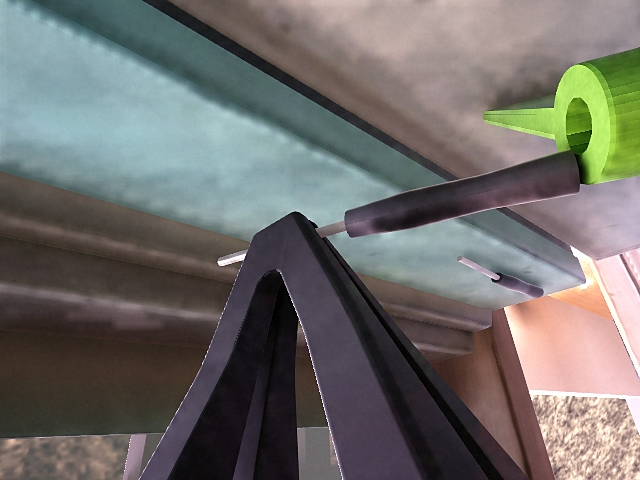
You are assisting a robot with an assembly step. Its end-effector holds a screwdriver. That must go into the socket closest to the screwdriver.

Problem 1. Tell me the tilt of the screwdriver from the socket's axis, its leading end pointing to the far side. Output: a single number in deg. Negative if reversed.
-10
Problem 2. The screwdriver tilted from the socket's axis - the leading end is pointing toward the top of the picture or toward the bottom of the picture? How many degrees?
Up, 1°
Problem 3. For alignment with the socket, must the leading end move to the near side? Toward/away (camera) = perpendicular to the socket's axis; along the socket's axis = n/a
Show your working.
Leading end at [573, 171], socket at [577, 127]
Gap along the axis ≈ 0.7 mm
Pushed straight in, it lands at [578, 170]
Its miss has a component of 5.2 px to the far side
Scale that way ≈ 2.99 px/mm
Offset = 5.2 / 2.99 = 1.7 mm
Final answer: Yes
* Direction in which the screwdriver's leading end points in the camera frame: [0.89, -0.16, -0.43]
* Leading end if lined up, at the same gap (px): [572, 128]
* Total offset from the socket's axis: 6.9 mm
